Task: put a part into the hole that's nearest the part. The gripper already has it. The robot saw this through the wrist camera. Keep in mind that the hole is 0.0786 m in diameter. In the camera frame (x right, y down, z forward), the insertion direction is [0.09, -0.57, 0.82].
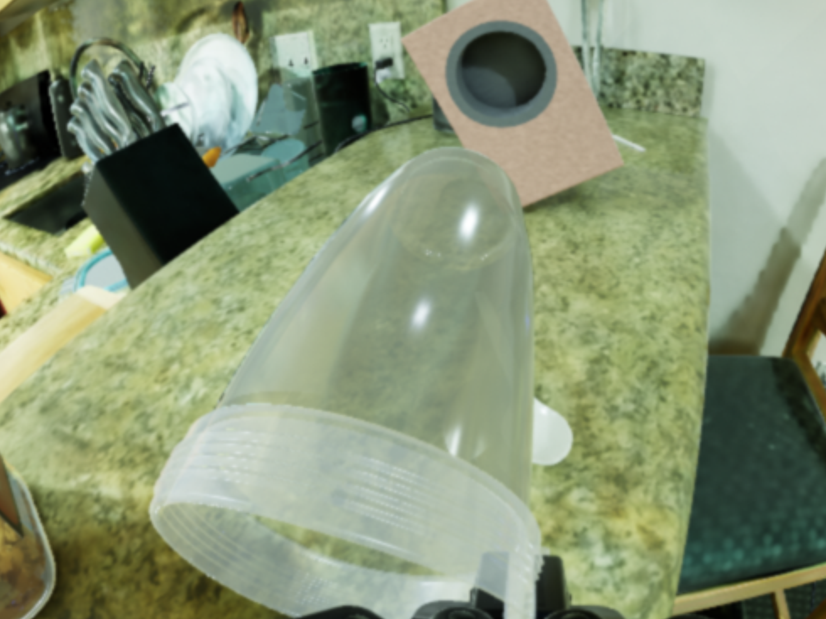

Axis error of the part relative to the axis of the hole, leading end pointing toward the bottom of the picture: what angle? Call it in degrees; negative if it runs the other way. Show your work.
Leading end at (455, 205)
50 mm back along its center line: (435, 264)
If it were straight, that would be at (437, 256)
The difference has a component of 7.7 px toward the bottom of the picture
At about 2.03 px/mm, that's 7.7 / 2.03 = 3.8 mm
Its back end leans asin(3.8 / 50) = 4° that way, so its leading end points toward the top of the picture
Final answer: -4
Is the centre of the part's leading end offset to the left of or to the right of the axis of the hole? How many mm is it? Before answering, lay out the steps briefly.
Leading end at (455, 205), hole at (500, 75)
Gap along the axis ≈ 214.7 mm
Pushed straight in, it lands at (492, 101)
Its miss has a component of 8.4 px left
Scale that way ≈ 1.15 px/mm
Offset = 8.4 / 1.15 = 7.3 mm
Final answer: 7.3 mm left
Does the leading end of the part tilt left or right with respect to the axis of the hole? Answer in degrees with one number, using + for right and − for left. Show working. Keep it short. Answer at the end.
Leading end at (455, 205)
50 mm back along its center line: (435, 264)
If it were straight, that would be at (437, 256)
The difference has a component of 3.2 px left
At about 2.34 px/mm, that's 3.2 / 2.34 = 1.4 mm
Its back end leans asin(1.4 / 50) = 2° that way, so its leading end points right
Final answer: 2
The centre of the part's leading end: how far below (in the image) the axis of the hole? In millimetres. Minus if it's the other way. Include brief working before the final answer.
Leading end at (455, 205), hole at (500, 75)
Gap along the axis ≈ 214.7 mm
Pushed straight in, it lands at (492, 101)
Its miss has a component of 26.7 px toward the bottom of the picture
Scale that way ≈ 1.1 px/mm
Offset = 26.7 / 1.1 = 24.3 mm
Final answer: 24.3
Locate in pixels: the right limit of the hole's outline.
(547, 76)
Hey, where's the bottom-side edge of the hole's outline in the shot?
(500, 118)
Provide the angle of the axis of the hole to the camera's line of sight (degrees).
12
